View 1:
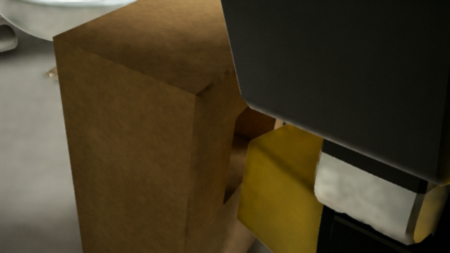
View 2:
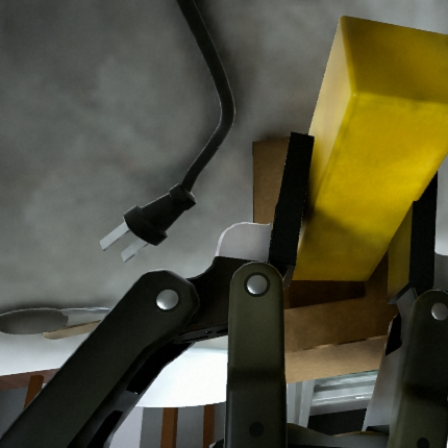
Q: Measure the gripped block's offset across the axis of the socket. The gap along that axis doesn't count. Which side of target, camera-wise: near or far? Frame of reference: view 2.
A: Far.
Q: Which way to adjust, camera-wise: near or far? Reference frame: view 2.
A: Near.
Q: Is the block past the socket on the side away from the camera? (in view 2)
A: Yes
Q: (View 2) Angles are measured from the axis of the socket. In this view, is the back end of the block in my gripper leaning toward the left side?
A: No
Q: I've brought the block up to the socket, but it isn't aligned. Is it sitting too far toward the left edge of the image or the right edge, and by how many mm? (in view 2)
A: The right edge, 4.4 mm
